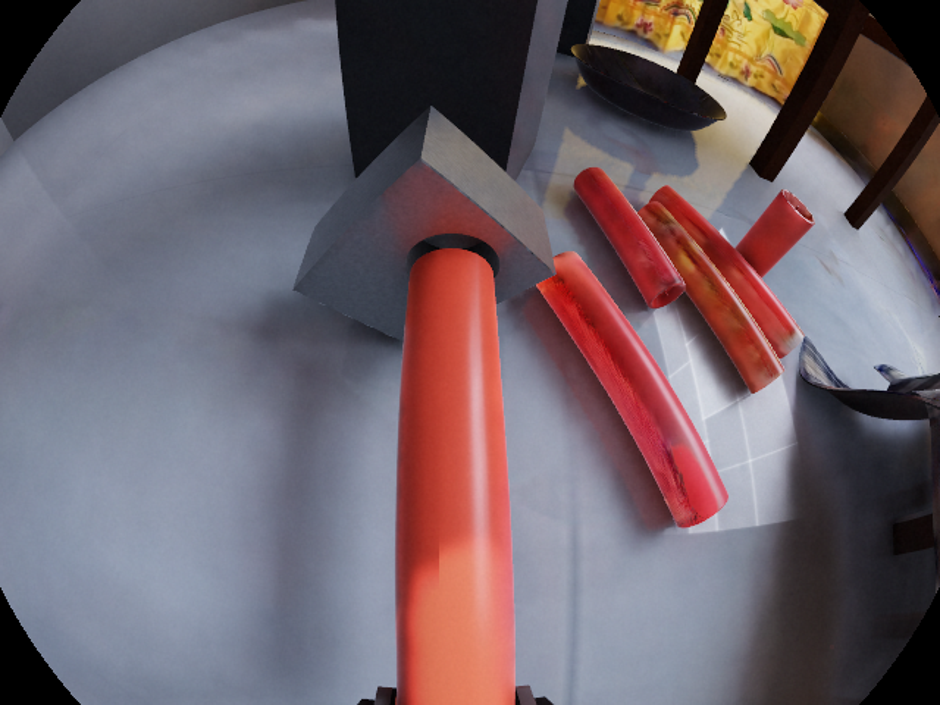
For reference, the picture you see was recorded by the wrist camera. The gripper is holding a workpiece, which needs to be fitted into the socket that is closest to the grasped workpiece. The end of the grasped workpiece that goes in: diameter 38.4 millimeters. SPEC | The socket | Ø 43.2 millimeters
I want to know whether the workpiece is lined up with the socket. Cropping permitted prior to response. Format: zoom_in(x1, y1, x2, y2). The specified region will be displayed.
zoom_in(280, 140, 750, 610)
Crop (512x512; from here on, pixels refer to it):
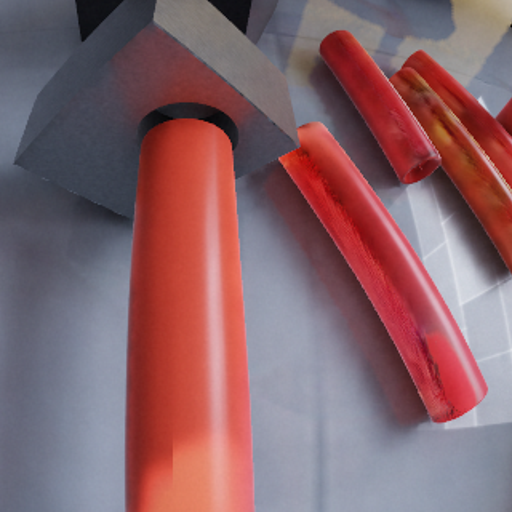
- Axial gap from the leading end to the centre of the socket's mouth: 0.33 cm
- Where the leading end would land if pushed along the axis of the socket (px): x=186, y=143
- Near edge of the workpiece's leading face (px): x=187, y=116
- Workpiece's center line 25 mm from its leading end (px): x=185, y=198
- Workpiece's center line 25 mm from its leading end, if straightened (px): x=185, y=198
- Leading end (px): x=186, y=149
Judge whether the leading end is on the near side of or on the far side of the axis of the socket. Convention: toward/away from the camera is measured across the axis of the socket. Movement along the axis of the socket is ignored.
Far side
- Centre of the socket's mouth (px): x=187, y=138
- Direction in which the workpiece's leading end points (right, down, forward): [-0.01, -0.87, 0.49]
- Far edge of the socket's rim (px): x=186, y=169
